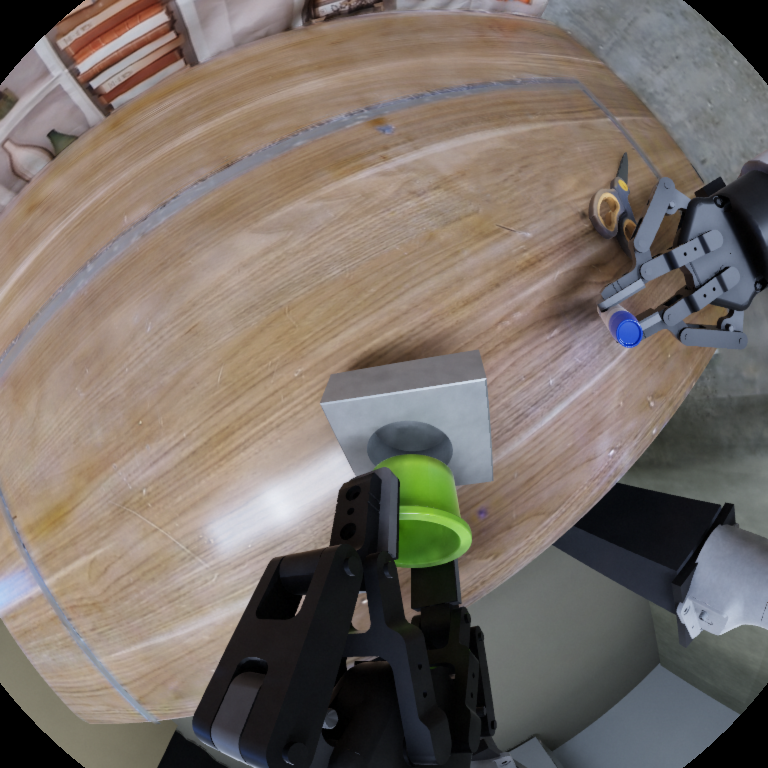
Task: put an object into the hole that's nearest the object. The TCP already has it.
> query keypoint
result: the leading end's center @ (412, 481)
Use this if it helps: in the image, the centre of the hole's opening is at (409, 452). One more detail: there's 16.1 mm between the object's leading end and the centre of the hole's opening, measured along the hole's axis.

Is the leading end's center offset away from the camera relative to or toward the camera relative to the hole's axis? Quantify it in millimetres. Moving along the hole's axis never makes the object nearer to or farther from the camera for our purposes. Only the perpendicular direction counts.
away, 2.8 mm
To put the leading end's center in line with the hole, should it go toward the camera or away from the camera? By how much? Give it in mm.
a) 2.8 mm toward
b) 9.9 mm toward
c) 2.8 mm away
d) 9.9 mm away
a
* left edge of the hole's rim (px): (366, 450)
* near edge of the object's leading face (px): (413, 453)
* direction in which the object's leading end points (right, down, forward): [0.08, -0.58, 0.81]
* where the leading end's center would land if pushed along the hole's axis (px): (413, 456)
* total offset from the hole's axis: 3.5 mm
